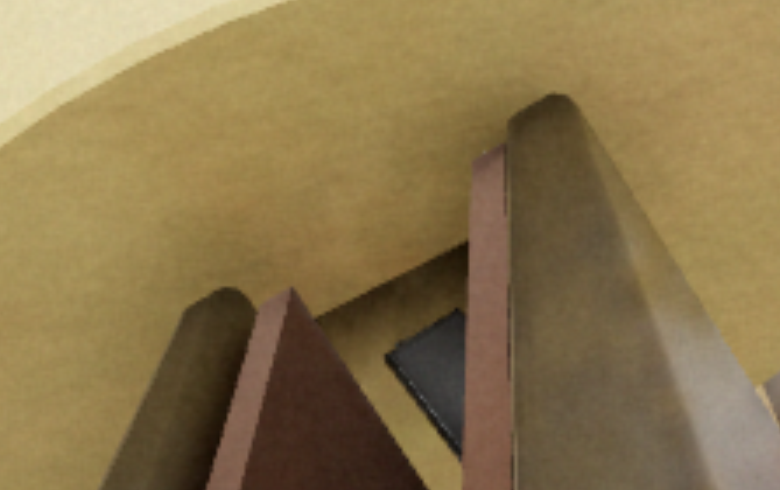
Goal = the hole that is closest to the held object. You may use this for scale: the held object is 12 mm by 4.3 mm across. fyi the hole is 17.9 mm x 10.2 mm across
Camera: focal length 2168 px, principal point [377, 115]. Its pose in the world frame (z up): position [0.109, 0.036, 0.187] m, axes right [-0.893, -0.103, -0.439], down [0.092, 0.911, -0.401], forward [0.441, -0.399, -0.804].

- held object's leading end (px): [472, 311]
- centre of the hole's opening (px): [409, 317]
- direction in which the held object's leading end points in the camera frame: [-0.39, -0.82, 0.41]
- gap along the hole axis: 3.1 mm
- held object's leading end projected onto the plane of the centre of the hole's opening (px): [457, 266]
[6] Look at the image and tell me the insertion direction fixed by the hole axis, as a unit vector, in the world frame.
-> [0.41, -0.91, 0.00]
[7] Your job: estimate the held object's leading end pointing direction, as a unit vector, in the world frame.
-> [0.46, -0.87, 0.17]
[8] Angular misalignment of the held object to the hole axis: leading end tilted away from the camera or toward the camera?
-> toward
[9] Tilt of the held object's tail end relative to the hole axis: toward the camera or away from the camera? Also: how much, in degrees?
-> away, 9°
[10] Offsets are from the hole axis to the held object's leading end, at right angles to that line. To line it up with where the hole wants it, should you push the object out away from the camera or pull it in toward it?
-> Push out
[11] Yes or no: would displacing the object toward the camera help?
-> No
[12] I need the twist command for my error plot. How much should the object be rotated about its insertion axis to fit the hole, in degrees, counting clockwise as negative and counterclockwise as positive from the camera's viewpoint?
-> 25°
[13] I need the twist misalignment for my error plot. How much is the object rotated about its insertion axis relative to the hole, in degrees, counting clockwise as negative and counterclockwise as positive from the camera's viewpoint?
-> -25°
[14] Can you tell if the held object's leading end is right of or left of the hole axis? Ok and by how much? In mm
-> right, 3.6 mm
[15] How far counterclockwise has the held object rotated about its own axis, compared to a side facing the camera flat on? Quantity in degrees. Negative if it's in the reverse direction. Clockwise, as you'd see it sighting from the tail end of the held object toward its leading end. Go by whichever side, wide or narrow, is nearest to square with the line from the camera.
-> -11
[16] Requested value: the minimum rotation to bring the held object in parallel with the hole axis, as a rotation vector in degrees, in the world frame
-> [9, 4, -4]
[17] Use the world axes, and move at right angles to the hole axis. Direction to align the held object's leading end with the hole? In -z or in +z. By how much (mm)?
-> -z, 3.0 mm
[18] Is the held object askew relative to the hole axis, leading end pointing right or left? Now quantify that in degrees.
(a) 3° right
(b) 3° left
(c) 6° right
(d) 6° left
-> d
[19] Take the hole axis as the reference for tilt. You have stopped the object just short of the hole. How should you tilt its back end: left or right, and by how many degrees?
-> Left, 6°
